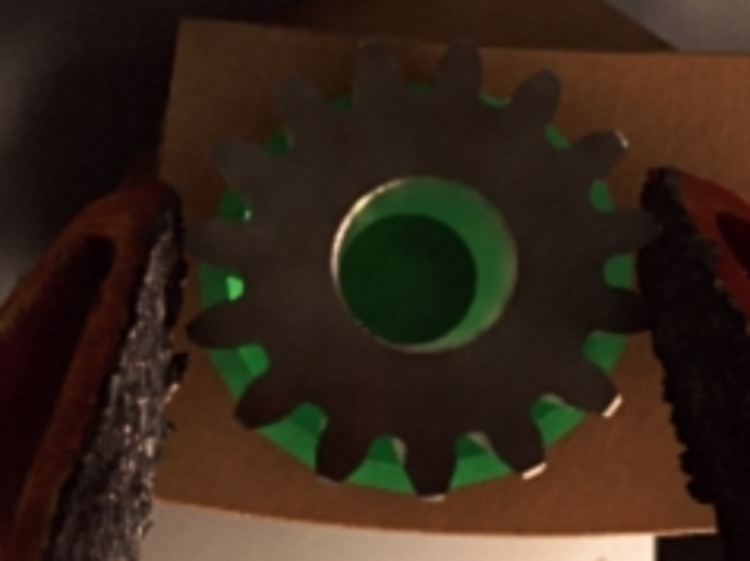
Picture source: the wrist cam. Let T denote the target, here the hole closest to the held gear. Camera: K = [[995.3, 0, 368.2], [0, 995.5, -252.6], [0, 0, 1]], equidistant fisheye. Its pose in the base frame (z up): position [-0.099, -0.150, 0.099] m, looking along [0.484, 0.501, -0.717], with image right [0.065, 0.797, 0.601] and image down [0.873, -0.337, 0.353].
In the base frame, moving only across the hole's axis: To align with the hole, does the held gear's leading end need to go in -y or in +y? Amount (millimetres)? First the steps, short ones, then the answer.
Move right ≈ 1.1 mm, along [0.04, 0.79, 0.62]
Move down in the image ≈ 2.0 mm, along [0.57, -0.52, 0.63]
y: 1.1 × 0.79 + 2.0 × -0.52 = -0.2 mm
Answer: -y, 0.2 mm

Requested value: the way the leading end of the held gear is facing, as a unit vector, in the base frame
[0.89, 0.21, -0.41]

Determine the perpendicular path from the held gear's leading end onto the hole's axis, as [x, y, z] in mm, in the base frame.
[1.2, -0.2, 1.9]

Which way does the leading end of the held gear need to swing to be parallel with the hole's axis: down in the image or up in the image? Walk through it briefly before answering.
Leading end at [407, 279]
20 mm back along its center line: [420, 267]
If it were straight, that would be at [409, 296]
The difference has a component of 27.9 px up in the image
At about 10.58 px/mm, that's 27.9 / 10.58 = 2.6 mm
Its tail end leans asin(2.6 / 20) = 7° that way, so its leading end points down in the image
Answer: Up

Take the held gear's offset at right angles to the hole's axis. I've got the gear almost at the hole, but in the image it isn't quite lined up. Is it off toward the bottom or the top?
top

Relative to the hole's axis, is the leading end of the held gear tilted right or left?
Left

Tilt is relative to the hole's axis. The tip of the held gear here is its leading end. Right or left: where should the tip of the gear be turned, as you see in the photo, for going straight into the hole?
right

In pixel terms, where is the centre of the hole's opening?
[416, 291]

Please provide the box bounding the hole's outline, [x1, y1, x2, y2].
[228, 112, 602, 467]

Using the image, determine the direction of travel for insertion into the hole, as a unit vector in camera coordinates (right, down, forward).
[0.03, 0.44, 0.90]

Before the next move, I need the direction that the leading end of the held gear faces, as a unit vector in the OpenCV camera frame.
[-0.02, 0.55, 0.83]

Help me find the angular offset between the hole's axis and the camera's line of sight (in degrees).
5°

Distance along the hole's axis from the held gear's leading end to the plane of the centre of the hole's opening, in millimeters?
Hard to tell from nearly end-on: about 5 to 18 mm. A look from the side would settle it.

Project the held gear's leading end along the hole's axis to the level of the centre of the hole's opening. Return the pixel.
[407, 275]
